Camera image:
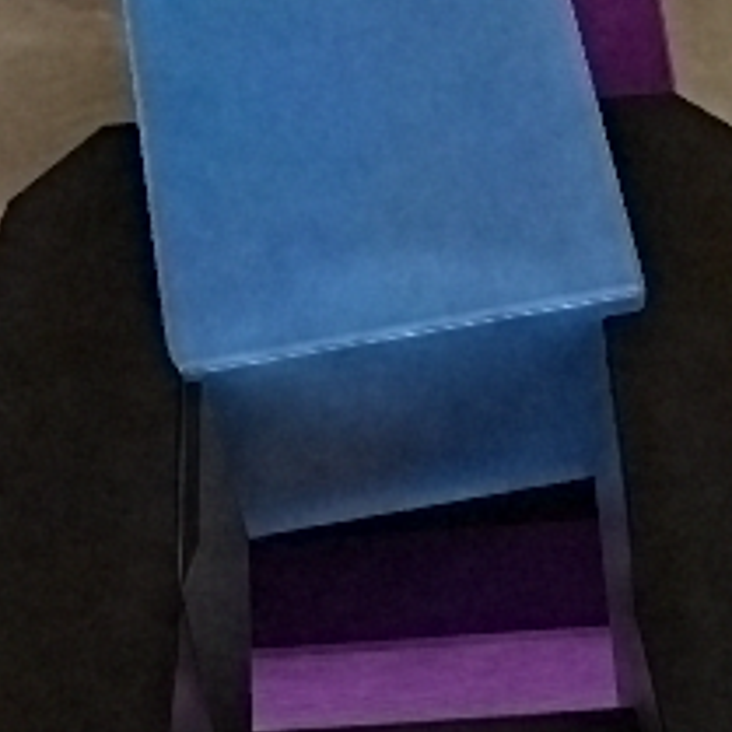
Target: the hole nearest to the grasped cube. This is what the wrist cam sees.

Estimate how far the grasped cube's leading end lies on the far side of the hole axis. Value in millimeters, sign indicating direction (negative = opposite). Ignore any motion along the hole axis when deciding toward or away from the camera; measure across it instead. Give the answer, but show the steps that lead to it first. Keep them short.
Leading end at (390, 303), hole at (431, 332)
Gap along the axis ≈ 11.6 mm
Pushed straight in, it lands at (396, 379)
Its miss has a component of 44.1 px towards the camera
Scale that way ≈ 12.25 px/mm
Offset = 44.1 / 12.25 = 3.6 mm
Answer: -3.6

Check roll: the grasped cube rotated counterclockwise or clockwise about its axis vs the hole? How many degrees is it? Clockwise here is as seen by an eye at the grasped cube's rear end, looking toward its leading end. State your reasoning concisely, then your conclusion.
Across its leading end, its midline runs from (199, 336) to (581, 269)
Matched to the hole, that would run from (197, 318) to (585, 287)
So it's rolled about 6° counterclockwise
Answer: counterclockwise, 6°

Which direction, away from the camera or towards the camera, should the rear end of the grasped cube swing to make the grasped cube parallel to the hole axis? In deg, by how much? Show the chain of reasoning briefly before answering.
If it were straight, the grasped cube would be seen about 28° from end-on
It's seen about 24° from end-on
Its rear end leans 28 - 24 = 4° towards the camera, so its leading end points away from the camera
Answer: away, 4°

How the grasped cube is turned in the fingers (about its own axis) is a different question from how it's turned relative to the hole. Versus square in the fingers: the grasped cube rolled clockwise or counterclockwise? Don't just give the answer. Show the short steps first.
Across its leading end, its midline runs from (199, 336) to (581, 269)
Square in the fingers, that would run from (197, 317) to (585, 288)
So it's rolled about 6° counterclockwise
Answer: counterclockwise

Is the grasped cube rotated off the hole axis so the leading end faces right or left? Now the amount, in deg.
right, 1°

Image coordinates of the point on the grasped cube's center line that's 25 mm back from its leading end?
(368, 130)

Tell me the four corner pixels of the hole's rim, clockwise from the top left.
(240, 170), (593, 144), (647, 515), (250, 542)

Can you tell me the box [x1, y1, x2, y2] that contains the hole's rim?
[240, 144, 647, 542]

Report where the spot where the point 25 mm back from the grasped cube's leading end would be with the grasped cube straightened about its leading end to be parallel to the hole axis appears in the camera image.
(373, 105)

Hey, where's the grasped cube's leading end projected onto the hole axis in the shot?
(427, 255)
